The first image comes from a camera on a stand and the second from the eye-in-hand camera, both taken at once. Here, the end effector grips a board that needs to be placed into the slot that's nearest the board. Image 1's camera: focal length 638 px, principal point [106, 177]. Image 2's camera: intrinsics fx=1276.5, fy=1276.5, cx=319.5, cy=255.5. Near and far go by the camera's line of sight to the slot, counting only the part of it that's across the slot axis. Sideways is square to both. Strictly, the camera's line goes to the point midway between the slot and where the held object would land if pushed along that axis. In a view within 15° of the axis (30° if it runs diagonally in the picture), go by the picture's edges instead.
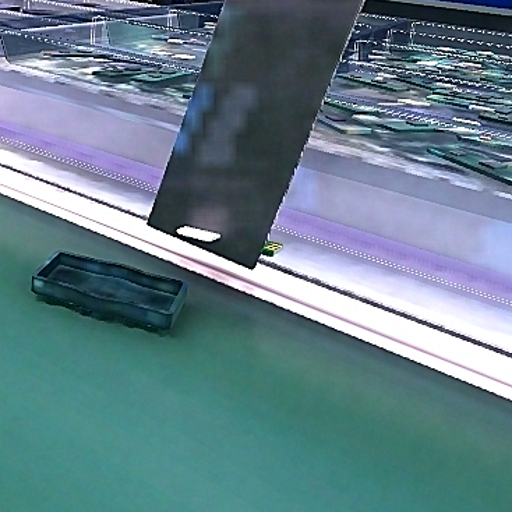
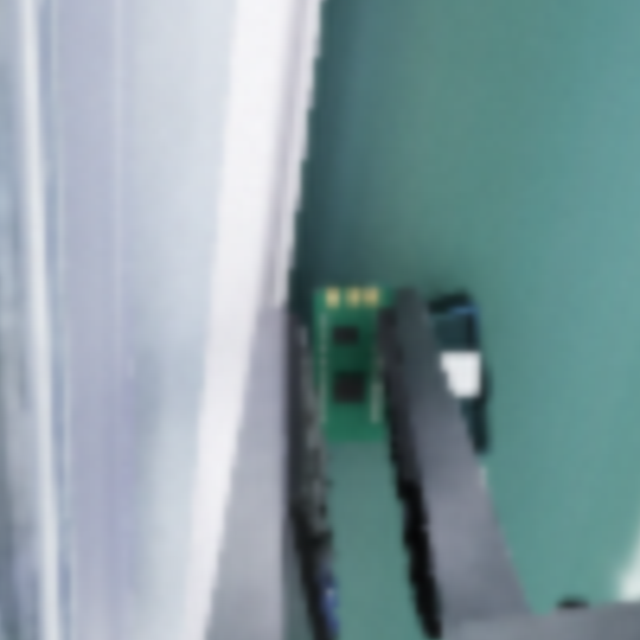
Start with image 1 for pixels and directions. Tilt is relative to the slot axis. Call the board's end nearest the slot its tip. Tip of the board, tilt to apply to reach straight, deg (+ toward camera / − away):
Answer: -13°
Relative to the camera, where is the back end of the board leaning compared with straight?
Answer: Away from the camera
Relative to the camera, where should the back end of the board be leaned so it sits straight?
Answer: Toward the camera
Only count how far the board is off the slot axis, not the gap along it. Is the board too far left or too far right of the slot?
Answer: right
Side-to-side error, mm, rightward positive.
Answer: 22.9 mm
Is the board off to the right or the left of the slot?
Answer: It's off to the right.
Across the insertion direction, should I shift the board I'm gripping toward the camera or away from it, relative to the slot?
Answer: I should shift it toward the camera.
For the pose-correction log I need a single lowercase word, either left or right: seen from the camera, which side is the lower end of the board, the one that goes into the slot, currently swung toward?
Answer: left
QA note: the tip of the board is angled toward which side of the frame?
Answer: Left
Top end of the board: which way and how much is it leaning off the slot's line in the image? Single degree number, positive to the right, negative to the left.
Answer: 3°
